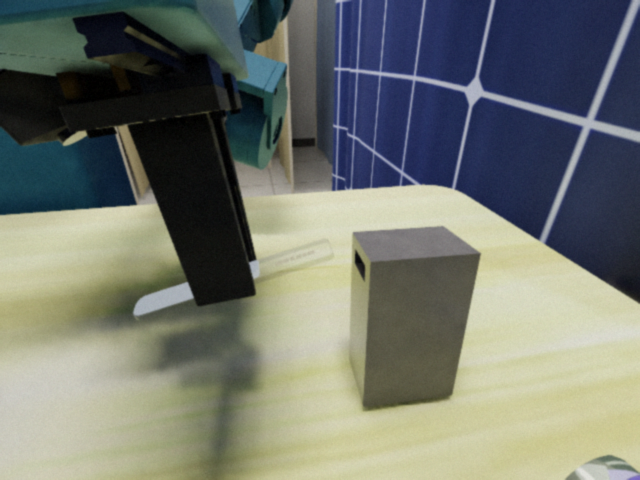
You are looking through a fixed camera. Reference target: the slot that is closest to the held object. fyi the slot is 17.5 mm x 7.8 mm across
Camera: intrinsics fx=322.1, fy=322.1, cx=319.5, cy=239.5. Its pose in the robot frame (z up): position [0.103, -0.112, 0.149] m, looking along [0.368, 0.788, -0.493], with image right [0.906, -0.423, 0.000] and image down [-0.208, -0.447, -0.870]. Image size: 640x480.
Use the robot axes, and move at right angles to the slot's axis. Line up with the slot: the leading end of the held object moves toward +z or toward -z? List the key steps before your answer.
Move toward the bottom of the picture ≈ 8.5 mm, along [-0.16, -0.52, -0.84]
Move further from the camera ≈ -0.9 mm, along [0.25, 0.80, -0.54]
z: 8.5 × -0.84 + -0.9 × -0.54 = -6.7 mm
Answer: -z
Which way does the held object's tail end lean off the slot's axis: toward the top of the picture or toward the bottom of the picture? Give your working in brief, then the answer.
Leading end at (331, 247)
50 mm back along its center line: (221, 282)
If it were straight, that would be at (213, 255)
The difference has a component of 27.3 px toward the bottom of the picture
At about 2.34 px/mm, that's 27.3 / 2.34 = 11.7 mm
Its tail end leans asin(11.7 / 50) = 14° that way, so its leading end points toward the top of the picture
Answer: Down
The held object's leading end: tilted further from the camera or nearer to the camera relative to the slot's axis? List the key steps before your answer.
If it were straight, the held object would be seen about 81° from end-on
It's seen about 88° from end-on
Its tail end leans 88 - 81 = 7° further from the camera, so its leading end points nearer to the camera
Answer: Nearer
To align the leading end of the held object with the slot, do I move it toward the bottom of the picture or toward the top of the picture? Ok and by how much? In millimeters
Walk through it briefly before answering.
Leading end at (331, 247), slot at (359, 264)
Gap along the axis ≈ 12.0 mm
Pushed straight in, it lands at (357, 245)
Its miss has a component of 19.3 px toward the top of the picture
Scale that way ≈ 2.27 px/mm
Offset = 19.3 / 2.27 = 8.5 mm
Answer: 8.5 mm down
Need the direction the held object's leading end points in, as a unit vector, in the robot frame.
[0.93, -0.25, 0.26]
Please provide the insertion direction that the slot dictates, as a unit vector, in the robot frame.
[0.96, -0.29, 0.00]
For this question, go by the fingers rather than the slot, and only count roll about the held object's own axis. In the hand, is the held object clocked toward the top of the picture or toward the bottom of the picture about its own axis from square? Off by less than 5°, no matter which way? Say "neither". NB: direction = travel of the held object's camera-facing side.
Down
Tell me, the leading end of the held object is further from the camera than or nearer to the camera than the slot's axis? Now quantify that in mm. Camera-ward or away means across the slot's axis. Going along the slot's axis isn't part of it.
0.9 mm further
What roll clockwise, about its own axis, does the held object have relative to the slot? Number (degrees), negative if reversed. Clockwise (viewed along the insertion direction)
13
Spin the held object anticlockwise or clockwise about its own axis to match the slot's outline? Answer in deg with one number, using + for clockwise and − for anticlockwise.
-13
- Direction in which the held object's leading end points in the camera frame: [0.95, -0.31, 0.02]
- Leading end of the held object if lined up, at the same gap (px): (332, 266)
